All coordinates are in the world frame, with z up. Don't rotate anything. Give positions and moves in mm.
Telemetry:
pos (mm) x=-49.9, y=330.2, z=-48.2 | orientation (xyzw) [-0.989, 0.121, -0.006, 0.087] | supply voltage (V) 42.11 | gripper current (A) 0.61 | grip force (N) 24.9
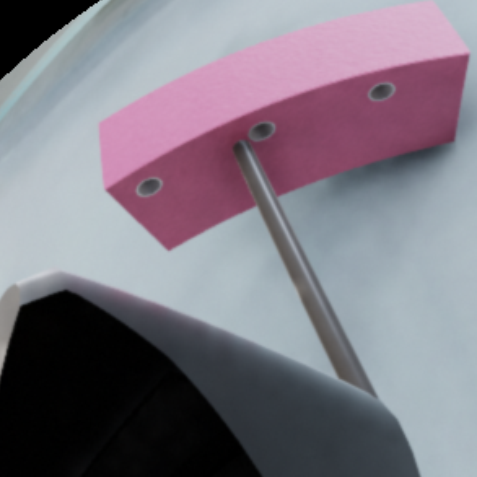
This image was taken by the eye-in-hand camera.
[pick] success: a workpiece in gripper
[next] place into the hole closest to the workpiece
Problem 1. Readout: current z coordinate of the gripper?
-48.2 mm
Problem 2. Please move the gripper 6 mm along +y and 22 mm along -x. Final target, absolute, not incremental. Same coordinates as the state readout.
x=-71.9, y=336.2, z=-48.2
